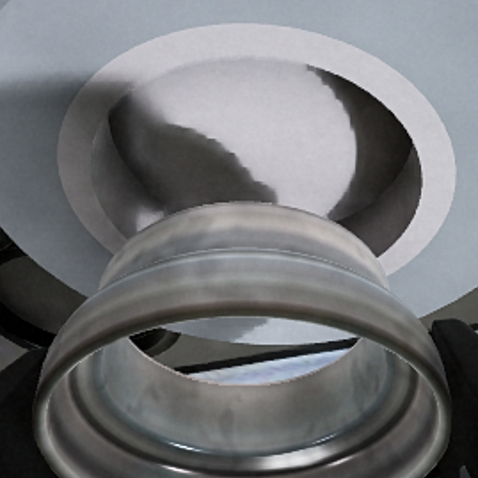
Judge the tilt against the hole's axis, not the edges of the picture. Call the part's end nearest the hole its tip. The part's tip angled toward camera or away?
away

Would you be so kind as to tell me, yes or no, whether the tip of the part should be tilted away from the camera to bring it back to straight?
No

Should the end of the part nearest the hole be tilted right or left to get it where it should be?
right

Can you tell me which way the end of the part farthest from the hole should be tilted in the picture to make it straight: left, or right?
Left

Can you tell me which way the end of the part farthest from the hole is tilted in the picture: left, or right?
Right

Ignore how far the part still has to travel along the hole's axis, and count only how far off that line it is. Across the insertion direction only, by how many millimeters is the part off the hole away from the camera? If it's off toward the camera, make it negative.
+5 mm
